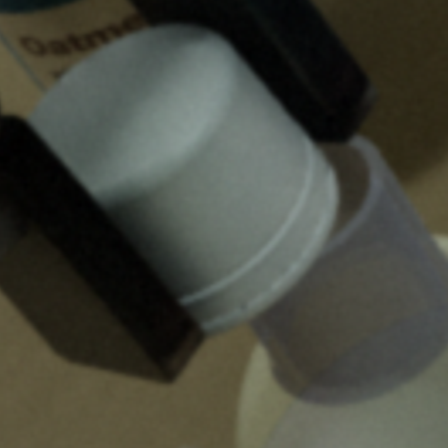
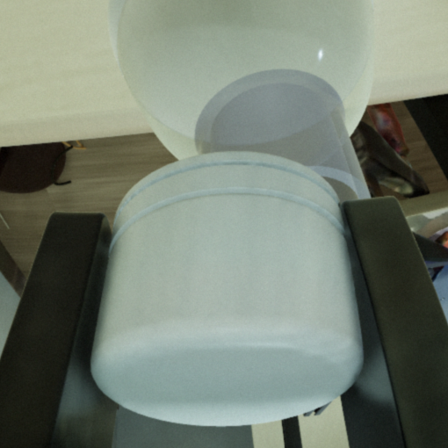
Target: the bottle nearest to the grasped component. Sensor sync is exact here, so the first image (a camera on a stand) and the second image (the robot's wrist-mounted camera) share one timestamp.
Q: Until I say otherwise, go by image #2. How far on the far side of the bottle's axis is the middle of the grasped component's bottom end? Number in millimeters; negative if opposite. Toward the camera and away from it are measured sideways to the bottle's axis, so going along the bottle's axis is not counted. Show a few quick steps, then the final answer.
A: Image #2: leading end at x=228, y=233, bottle at x=289, y=227
Image #1: leading end at x=225, y=242, bottle at x=287, y=202
Let g be the gap along the axis, d the offset away from image #2's camera, and s the offset to the right in image #2
s ≈ -8.6 mm
In image #2 it looks -0.9 mm out along the axis: 0.8 g + 0.59 d + 0.05 s = -0.9
In image #1 it looks -0.3 mm out along the axis: 0.8 g - 0.46 d + 0.38 s = -0.3
Solving: g = 1.8 mm, d = -3.3 mm
So: -3.3

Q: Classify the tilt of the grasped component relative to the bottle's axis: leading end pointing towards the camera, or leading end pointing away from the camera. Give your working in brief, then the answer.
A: Leading end at x=228, y=233
20 mm back along its center line: x=232, y=366
If it were straight, that would be at x=241, y=368
The difference has a component of 3.0 px towards the camera
At about 3.11 px/mm, that's 3.0 / 3.11 = 1.0 mm
Its back end leans asin(1.0 / 20) = 3° that way, so its leading end points away from the camera
So: Away

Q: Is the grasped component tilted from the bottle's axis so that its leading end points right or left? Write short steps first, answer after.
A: Leading end at x=228, y=233
20 mm back along its center line: x=232, y=366
If it were straight, that would be at x=241, y=368
The difference has a component of 8.3 px left
At about 8.96 px/mm, that's 8.3 / 8.96 = 0.9 mm
Its back end leans asin(0.9 / 20) = 3° that way, so its leading end points right
So: Right

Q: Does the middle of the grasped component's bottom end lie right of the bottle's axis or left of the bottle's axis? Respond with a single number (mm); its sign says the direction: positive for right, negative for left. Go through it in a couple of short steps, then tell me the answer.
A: Leading end at x=228, y=233, bottle at x=289, y=227
Gap along the axis ≈ 1.8 mm
Pushed straight on, it lands at x=227, y=223
Its miss has a component of 60.7 px left
Scale that way ≈ 7.05 px/mm
Offset = 60.7 / 7.05 = 8.6 mm
So: -8.6
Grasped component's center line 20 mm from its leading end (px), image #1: x=139, y=128
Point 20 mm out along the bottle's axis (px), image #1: x=215, y=82
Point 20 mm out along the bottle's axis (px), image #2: x=314, y=352
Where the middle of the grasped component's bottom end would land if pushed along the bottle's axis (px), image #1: x=231, y=252

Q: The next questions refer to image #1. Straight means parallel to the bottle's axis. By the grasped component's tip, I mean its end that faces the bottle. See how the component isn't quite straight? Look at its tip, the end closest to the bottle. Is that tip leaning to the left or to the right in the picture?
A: Right

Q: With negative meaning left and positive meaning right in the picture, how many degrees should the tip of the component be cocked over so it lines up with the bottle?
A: -4°
